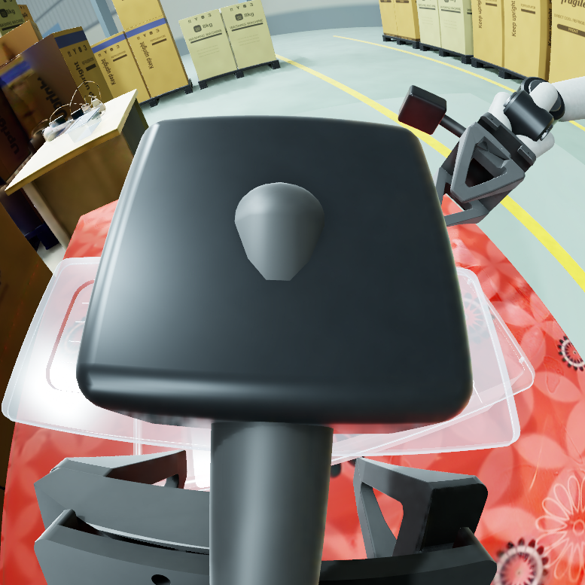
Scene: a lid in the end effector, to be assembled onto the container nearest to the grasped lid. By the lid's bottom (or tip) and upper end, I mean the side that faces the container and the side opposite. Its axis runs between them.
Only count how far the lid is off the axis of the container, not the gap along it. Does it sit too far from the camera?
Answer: No.

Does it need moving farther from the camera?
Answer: Yes.

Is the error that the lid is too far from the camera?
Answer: No

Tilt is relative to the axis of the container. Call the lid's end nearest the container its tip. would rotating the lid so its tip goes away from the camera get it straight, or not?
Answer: no

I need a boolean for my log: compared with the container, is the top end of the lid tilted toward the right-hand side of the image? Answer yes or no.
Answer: yes

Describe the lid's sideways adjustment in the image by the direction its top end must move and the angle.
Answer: Left, 11°

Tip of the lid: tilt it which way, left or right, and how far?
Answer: 11° to the right

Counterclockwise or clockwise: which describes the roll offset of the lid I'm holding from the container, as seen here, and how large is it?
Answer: Clockwise, 14°.

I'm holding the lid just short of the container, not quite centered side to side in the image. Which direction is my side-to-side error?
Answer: Leftward.
